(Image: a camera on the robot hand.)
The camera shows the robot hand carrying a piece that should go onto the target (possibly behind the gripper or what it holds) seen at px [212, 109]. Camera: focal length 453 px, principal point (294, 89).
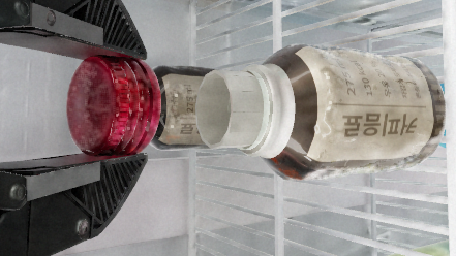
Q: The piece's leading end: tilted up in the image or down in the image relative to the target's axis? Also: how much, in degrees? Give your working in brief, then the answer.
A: Leading end at (134, 106)
10 mm back along its center line: (111, 105)
If it were straight, that would be at (108, 105)
The difference has a component of 0.1 px up in the image
At about 2.61 px/mm, that's 0.1 / 2.61 = 0.0 mm
Its back end leans asin(0.0 / 10) = 0° that way
So: 0°
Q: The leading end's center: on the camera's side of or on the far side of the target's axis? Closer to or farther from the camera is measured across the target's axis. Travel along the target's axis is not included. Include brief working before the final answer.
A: Leading end at (134, 106), target at (212, 109)
Gap along the axis ≈ 29.5 mm
Pushed straight on, it lands at (202, 107)
Its miss has a component of 10.6 px away from the camera
Scale that way ≈ 1.08 px/mm
Offset = 10.6 / 1.08 = 9.8 mm
So: far side
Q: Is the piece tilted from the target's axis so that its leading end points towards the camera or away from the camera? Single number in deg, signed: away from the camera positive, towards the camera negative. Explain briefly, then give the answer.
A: If it were straight, the piece would be seen about 71° from end-on
It's seen about 57° from end-on
Its back end leans 71 - 57 = 14° towards the camera, so its leading end points away from the camera
So: 14
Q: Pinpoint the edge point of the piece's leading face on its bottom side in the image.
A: (132, 154)
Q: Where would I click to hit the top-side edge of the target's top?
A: (213, 69)
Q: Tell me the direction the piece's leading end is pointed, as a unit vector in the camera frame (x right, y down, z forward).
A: [0.61, 0.05, 0.79]
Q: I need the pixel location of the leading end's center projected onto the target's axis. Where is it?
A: (143, 107)
